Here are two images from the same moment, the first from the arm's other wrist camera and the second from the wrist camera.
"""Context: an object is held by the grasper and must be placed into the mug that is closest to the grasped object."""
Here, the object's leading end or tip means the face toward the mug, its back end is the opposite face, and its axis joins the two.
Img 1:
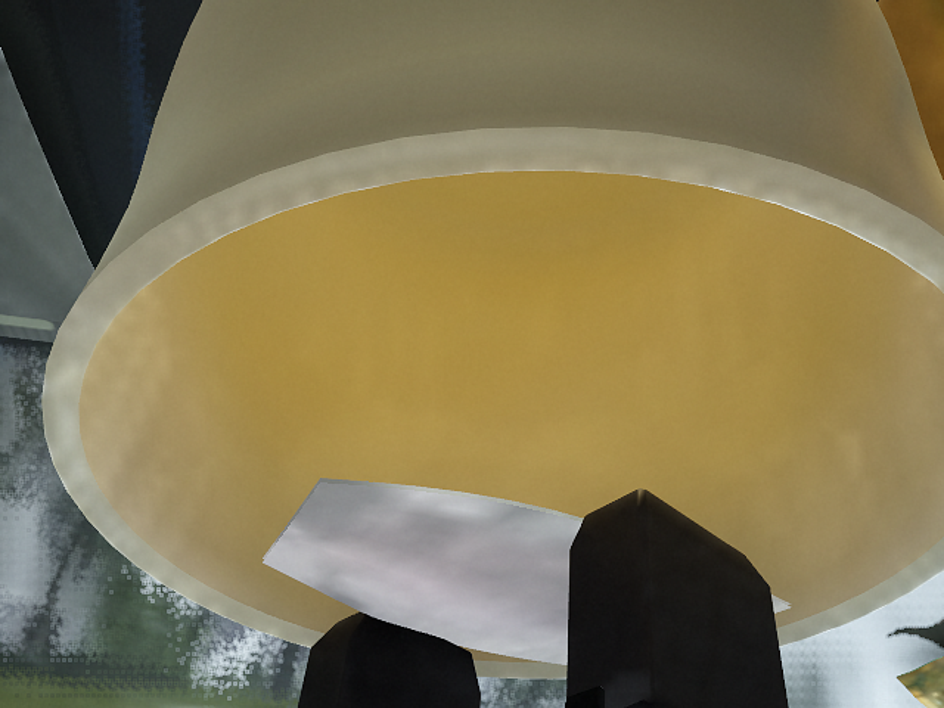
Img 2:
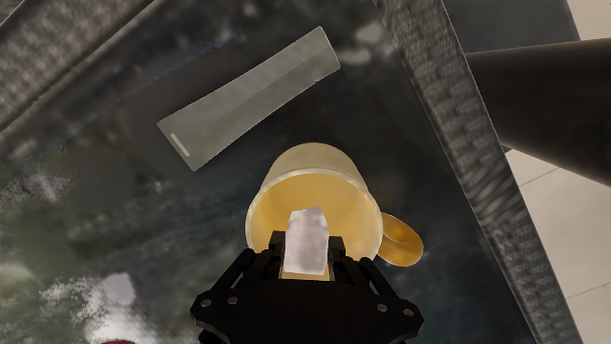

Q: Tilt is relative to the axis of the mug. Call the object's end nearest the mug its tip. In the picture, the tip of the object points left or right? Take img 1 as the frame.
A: left
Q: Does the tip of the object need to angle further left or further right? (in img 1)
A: Further right
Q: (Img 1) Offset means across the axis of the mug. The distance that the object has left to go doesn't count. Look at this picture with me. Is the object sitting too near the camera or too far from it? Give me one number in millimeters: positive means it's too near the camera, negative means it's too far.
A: -2 mm
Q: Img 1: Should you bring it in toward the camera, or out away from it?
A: In toward the camera
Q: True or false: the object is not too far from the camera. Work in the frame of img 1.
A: False
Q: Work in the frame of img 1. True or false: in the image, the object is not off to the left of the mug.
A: False
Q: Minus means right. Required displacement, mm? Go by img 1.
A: -4 mm
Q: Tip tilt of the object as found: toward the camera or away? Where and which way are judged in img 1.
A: As found, the tip is tilted 6° toward the camera.
